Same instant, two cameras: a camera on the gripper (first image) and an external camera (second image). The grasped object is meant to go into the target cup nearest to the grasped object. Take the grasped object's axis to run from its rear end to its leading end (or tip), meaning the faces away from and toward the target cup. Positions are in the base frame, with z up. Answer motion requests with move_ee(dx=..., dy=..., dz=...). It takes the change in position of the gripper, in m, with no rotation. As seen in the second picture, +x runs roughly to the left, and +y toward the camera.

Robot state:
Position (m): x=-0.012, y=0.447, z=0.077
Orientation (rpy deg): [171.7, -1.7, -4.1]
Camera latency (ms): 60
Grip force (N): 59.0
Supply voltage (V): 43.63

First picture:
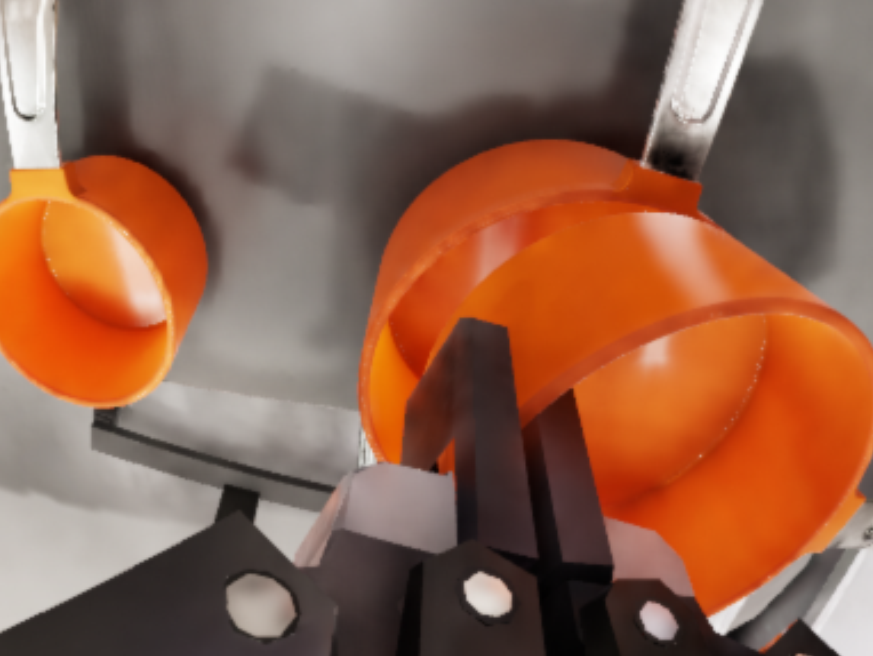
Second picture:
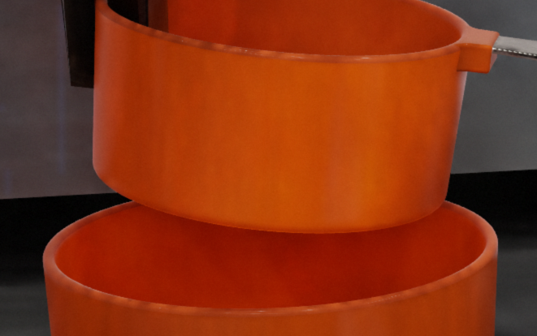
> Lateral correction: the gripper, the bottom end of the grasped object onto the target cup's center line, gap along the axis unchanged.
move_ee(dx=-0.001, dy=0.010, dz=0.000)

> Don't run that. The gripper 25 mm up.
move_ee(dx=0.000, dy=0.000, dz=0.025)
